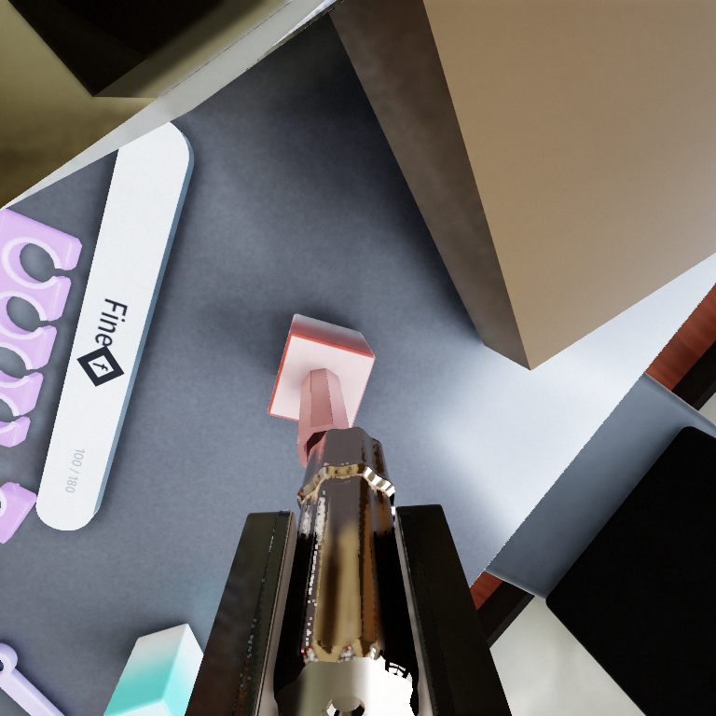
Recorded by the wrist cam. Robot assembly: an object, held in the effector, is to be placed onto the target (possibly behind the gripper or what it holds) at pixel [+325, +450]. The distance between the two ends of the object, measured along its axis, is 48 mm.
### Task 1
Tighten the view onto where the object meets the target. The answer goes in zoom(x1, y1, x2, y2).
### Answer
zoom(200, 370, 490, 660)
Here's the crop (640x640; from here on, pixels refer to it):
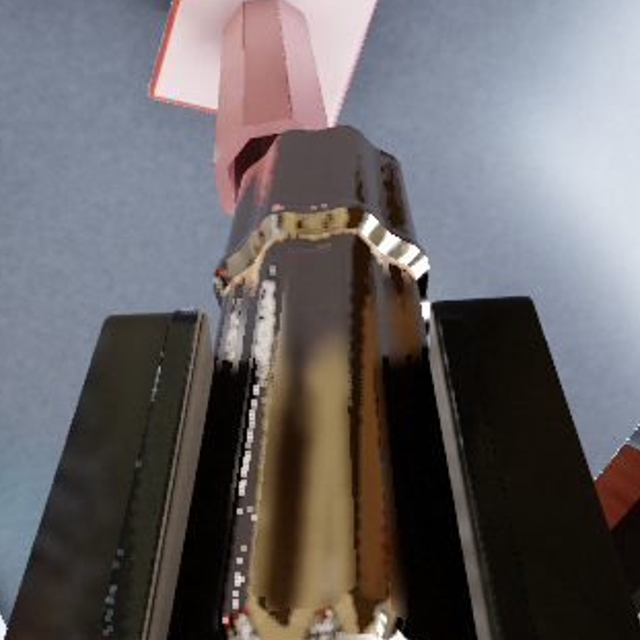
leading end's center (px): (324, 198)
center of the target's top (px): (276, 176)
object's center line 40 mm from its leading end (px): (322, 587)
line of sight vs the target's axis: 29 degrees
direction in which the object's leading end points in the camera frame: [-0.02, -0.29, 0.96]
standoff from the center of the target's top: 4.5 mm
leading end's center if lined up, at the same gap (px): (278, 198)
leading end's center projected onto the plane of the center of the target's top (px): (320, 176)
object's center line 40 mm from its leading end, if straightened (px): (388, 569)

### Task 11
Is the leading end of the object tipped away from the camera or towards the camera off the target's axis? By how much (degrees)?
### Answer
towards, 1 degree

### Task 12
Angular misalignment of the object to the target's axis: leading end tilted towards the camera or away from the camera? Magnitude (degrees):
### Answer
towards, 1 degree

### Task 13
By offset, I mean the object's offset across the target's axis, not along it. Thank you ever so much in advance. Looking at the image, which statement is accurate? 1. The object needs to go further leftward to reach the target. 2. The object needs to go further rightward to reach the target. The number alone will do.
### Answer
1

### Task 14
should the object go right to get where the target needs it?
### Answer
no

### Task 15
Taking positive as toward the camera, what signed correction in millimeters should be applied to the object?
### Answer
+0.7 mm

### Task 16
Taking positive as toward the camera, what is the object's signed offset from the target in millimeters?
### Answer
-0.7 mm
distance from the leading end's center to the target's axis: 4.6 mm
